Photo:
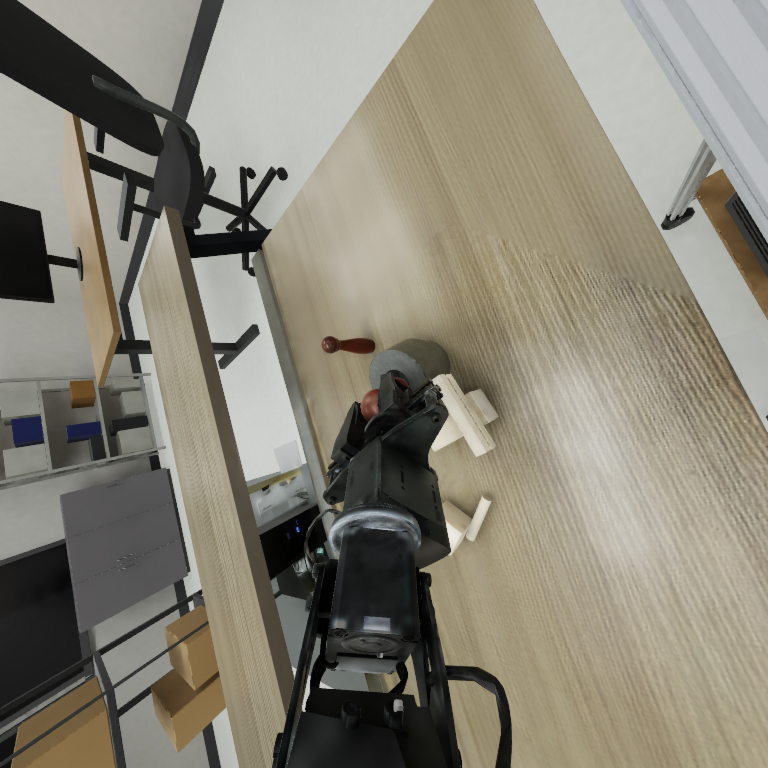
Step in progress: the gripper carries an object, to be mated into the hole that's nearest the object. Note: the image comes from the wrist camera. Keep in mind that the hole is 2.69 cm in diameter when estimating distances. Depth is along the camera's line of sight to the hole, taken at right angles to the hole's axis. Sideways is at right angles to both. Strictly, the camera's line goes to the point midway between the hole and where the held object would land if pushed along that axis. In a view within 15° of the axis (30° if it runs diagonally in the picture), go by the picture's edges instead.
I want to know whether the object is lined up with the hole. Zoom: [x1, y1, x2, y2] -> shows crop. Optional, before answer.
[320, 340, 430, 450]
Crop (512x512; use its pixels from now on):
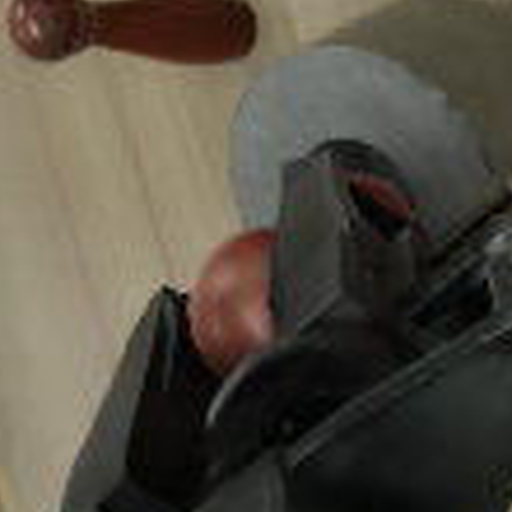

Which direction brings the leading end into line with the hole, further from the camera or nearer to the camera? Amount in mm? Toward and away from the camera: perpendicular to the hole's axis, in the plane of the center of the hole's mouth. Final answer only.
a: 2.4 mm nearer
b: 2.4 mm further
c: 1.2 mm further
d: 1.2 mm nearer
b

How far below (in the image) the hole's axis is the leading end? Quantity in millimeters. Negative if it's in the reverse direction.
5.0

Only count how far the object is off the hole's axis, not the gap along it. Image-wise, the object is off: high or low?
Low

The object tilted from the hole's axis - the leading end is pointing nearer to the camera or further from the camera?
Further

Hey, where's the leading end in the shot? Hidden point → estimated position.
[361, 231]

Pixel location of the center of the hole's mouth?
[356, 202]

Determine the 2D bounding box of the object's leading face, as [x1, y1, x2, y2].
[305, 173, 419, 287]

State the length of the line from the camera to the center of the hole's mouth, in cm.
25.1 cm

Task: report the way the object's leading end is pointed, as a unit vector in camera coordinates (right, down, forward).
[0.33, -0.25, 0.91]

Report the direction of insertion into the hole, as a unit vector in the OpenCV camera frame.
[0.55, -0.39, 0.74]

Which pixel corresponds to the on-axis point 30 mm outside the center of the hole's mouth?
[270, 267]

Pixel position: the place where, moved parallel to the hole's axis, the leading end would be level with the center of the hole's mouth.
[379, 216]

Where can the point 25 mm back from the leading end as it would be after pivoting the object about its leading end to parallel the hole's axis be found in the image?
[288, 288]
